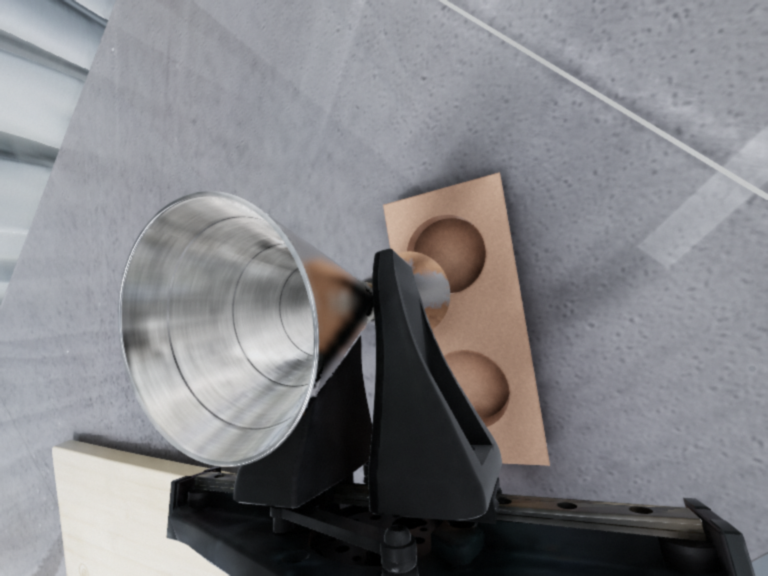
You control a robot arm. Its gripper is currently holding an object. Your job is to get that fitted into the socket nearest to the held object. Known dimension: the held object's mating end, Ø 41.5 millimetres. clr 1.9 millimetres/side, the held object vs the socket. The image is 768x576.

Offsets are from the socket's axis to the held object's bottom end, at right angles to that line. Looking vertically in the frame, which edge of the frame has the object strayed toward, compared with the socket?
The bottom edge
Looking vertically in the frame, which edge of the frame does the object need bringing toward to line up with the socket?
The top edge
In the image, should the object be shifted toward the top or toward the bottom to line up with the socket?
Toward the top
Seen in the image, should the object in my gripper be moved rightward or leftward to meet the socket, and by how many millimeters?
Rightward, 10.6 mm
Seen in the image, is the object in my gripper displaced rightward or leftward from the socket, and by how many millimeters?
Leftward, 10.6 mm
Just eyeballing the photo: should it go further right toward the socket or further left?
It should go further right.
